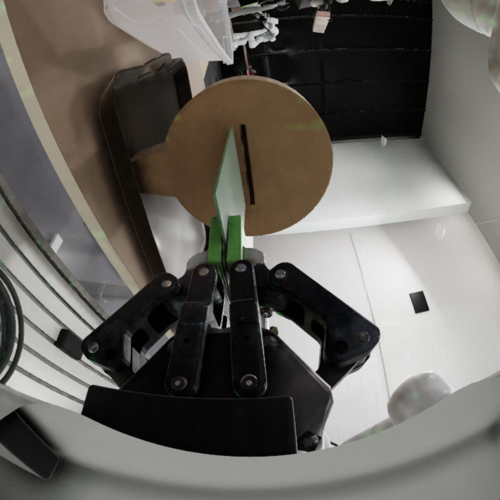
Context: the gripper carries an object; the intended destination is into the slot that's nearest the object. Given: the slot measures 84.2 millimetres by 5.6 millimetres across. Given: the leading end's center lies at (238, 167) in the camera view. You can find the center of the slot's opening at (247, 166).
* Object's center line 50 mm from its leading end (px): (235, 194)
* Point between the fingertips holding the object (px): (228, 228)
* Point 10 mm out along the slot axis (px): (247, 171)
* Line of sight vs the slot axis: 24°
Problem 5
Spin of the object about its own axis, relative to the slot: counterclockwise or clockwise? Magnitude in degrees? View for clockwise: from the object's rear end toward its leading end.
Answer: Counterclockwise, 1°
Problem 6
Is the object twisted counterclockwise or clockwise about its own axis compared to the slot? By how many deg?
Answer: Counterclockwise, 1°
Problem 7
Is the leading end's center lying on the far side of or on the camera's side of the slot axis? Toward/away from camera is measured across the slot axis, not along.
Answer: Camera's side
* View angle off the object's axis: 24°
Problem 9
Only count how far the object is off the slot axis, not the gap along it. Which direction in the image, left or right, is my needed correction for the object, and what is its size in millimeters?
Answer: Right, 8 mm
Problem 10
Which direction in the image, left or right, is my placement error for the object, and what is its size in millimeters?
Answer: Left, 8 mm
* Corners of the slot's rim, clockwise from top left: (238, 124), (244, 124), (255, 204), (249, 204)
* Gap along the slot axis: 11 mm
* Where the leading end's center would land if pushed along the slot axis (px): (239, 163)
